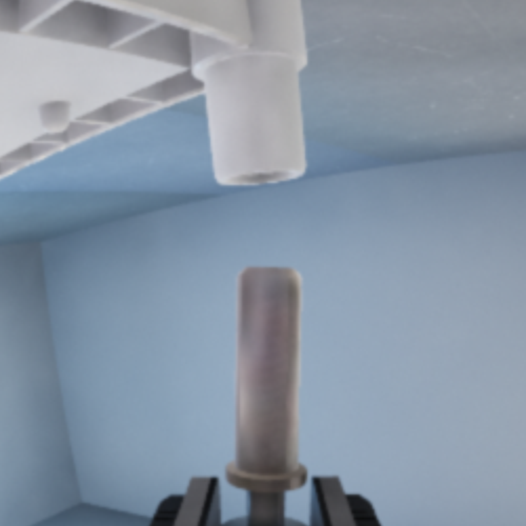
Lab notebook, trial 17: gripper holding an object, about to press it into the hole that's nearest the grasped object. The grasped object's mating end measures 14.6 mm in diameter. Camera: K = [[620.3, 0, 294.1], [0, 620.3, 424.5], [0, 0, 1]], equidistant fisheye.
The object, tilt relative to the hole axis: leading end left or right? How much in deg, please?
8 degrees right
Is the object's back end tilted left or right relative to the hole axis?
left
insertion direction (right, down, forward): [-0.10, -0.96, -0.25]
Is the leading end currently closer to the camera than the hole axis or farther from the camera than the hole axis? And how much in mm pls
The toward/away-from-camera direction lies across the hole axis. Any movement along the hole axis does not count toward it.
Hard to tell from this view: somewhere between 3.0 mm closer and 10.0 mm farther. I'd look again from closer, or from another side.
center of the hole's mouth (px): (260, 177)
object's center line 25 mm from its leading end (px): (265, 377)
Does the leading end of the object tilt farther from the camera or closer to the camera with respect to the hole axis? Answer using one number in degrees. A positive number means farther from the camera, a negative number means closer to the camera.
1
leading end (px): (269, 267)
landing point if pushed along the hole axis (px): (260, 179)
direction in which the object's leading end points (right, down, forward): [0.04, -0.97, -0.23]
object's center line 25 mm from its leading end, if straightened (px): (280, 376)
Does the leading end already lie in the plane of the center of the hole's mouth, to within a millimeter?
no
